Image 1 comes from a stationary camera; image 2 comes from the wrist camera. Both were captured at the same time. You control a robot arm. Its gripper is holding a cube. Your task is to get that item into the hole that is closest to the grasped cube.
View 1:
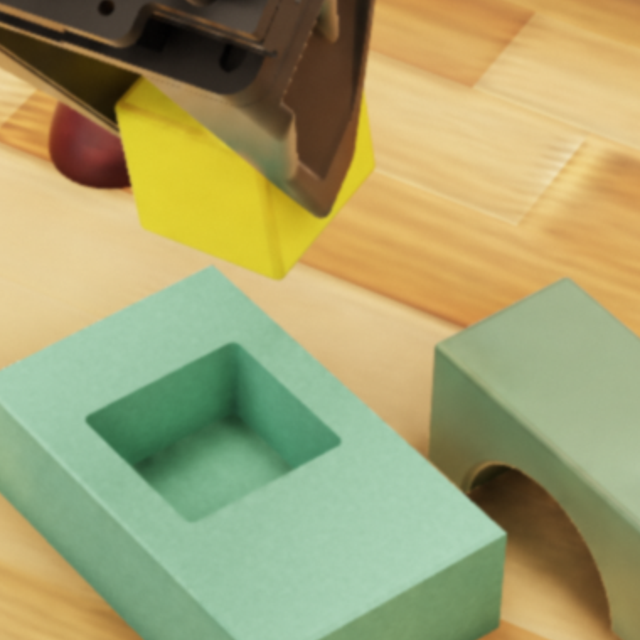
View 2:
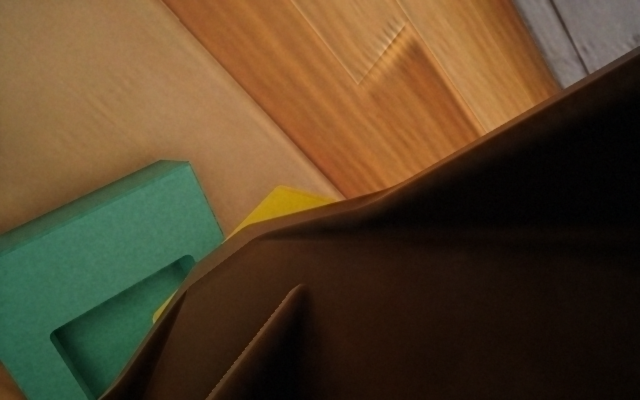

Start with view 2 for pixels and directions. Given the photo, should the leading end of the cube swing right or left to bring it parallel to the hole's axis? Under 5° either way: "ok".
Left
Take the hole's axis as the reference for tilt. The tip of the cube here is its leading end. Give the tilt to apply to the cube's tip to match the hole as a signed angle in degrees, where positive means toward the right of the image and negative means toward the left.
-8°
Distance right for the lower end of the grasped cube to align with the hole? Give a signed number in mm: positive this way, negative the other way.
-11.5
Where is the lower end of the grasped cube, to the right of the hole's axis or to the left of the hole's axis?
Right
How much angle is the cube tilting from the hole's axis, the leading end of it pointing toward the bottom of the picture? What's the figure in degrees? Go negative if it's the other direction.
-1
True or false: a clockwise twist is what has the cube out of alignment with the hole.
False
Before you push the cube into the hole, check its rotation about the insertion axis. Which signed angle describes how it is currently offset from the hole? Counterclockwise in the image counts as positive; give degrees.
+19°
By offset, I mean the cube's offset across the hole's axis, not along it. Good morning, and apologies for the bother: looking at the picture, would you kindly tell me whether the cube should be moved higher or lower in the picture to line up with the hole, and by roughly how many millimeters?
Lower, by 17.7 mm
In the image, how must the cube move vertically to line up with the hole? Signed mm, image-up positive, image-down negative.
-17.7 mm
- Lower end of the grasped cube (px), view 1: (258, 200)
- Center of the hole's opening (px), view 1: (213, 430)
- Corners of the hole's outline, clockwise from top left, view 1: (81, 418), (234, 340), (345, 442), (190, 525)
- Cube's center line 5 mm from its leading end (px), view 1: (255, 178)
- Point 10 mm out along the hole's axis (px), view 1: (213, 387)
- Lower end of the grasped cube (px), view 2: (273, 300)
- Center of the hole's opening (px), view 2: (156, 348)
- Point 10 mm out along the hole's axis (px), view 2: (169, 364)
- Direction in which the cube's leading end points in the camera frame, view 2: [-0.41, -0.12, 0.91]
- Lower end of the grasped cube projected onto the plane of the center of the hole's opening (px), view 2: (204, 263)
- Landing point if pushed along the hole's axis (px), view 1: (256, 349)
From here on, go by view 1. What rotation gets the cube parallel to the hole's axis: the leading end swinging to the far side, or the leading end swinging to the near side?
Near side
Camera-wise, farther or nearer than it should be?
Farther
